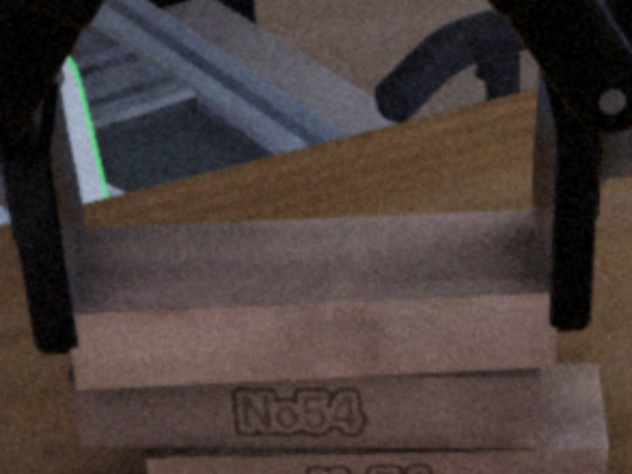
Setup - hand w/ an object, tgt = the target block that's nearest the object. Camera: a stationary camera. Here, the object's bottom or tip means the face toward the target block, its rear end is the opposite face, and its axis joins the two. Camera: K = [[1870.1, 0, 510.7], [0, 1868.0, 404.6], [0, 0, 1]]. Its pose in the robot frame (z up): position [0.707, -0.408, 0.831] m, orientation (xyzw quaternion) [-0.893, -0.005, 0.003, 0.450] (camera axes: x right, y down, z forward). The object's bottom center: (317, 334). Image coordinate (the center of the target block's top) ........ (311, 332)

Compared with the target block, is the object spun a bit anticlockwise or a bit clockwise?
anticlockwise
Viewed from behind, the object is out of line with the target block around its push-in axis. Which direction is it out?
Counterclockwise
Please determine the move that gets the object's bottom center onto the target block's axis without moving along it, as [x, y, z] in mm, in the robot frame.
[-1.1, 1.7, 0.0]
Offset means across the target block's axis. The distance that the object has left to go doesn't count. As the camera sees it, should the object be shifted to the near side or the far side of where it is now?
the far side
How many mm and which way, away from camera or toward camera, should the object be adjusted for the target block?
2 mm away from the camera.
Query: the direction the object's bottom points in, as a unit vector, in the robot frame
[-0.01, 0.02, -1.00]
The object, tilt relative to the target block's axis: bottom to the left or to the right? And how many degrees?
0.6° left
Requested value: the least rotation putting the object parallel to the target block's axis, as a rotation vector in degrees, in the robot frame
[-1, -1, 0]
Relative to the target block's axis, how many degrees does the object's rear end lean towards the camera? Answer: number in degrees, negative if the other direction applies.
1.4
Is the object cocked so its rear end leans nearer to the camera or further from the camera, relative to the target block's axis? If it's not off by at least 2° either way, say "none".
none
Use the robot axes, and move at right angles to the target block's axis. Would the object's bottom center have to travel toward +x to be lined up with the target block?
no
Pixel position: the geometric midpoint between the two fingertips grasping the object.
(317, 347)
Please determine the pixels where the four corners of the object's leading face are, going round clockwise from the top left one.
(88, 301), (539, 281), (556, 367), (75, 391)
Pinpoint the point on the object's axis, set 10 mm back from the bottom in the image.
(314, 283)
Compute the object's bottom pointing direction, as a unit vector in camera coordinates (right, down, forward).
[-0.01, 0.79, 0.61]
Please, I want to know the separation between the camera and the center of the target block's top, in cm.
30.8 cm
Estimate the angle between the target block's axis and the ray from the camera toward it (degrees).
55.9
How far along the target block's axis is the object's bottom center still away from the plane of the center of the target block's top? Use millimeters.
1 mm
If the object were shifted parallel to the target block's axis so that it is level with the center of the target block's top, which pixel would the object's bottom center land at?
(317, 338)
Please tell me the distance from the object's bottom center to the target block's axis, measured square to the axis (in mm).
2
